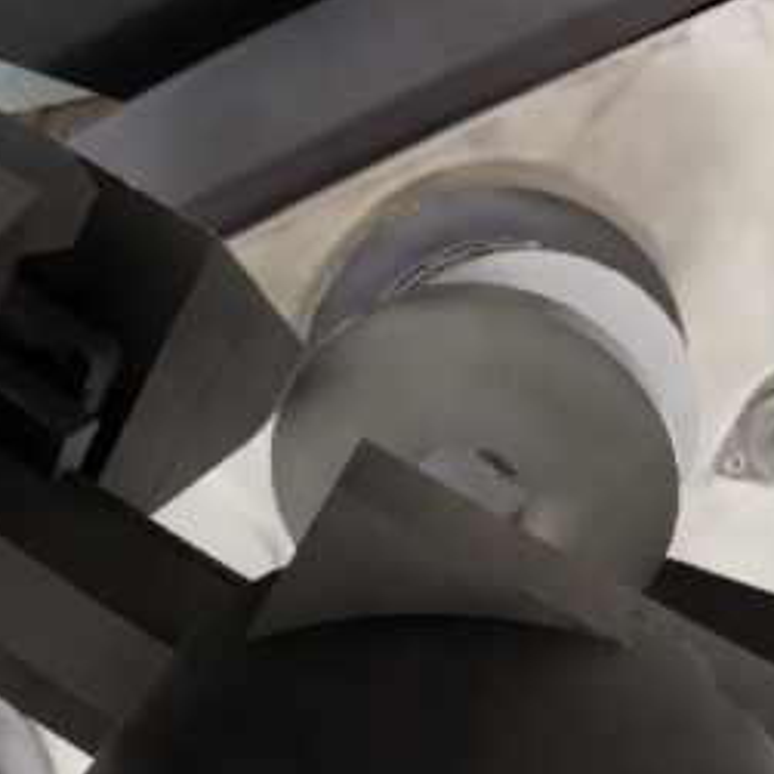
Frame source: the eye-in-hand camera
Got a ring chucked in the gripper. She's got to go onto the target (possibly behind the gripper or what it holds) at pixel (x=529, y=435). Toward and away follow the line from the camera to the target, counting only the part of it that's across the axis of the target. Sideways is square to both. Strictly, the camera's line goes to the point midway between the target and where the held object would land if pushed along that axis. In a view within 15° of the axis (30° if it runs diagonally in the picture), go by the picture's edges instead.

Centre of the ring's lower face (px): x=475, y=475
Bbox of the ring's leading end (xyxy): [286, 282, 678, 630]
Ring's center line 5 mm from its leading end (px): x=470, y=488
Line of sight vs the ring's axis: 31°
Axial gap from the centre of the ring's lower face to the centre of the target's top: 15.8 mm
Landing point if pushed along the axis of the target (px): x=465, y=449
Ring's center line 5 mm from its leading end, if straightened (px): x=478, y=483
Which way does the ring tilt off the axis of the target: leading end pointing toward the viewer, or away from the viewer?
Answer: Toward
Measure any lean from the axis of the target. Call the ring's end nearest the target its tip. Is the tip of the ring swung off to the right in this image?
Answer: Yes.
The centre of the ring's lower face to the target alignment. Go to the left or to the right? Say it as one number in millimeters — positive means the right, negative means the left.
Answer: 12.6
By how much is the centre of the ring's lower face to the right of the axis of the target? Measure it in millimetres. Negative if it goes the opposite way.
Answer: -12.6
